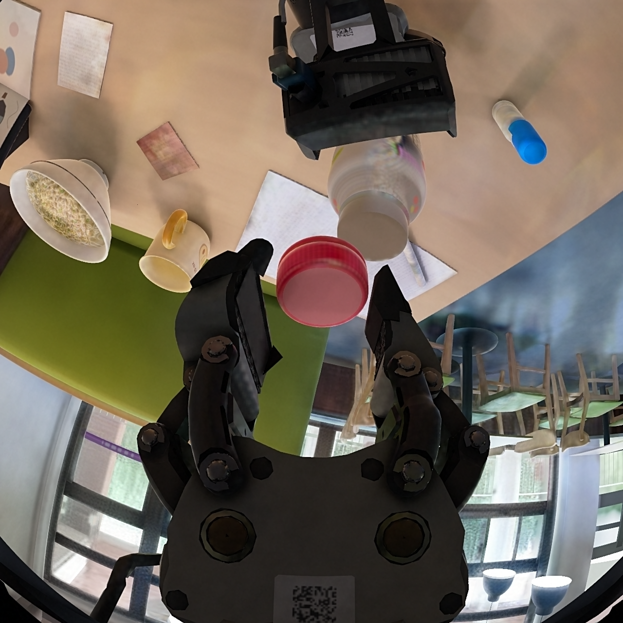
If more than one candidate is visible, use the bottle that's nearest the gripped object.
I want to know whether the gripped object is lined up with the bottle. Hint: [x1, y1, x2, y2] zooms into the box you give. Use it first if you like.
[260, 170, 500, 410]
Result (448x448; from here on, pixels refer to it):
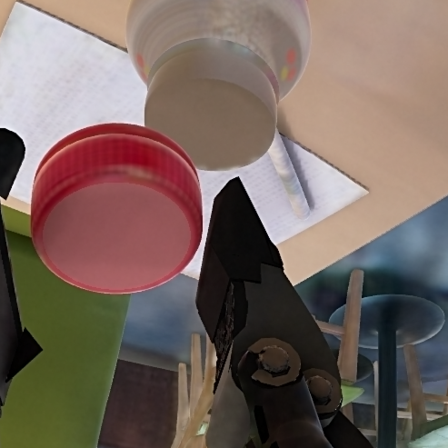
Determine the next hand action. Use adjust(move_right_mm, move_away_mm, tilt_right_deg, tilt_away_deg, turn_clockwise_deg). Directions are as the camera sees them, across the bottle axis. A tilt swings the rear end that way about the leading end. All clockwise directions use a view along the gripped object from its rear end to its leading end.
adjust(21.4, 2.1, -10, 14, 0)
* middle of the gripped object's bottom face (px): [116, 192]
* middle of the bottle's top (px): [209, 128]
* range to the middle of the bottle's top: 16.5 cm
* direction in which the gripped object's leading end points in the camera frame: [0.02, -0.72, 0.69]
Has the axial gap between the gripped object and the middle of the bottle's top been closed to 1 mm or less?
no
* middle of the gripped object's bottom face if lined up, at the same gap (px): [199, 211]
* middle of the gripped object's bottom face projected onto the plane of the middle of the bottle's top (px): [134, 110]
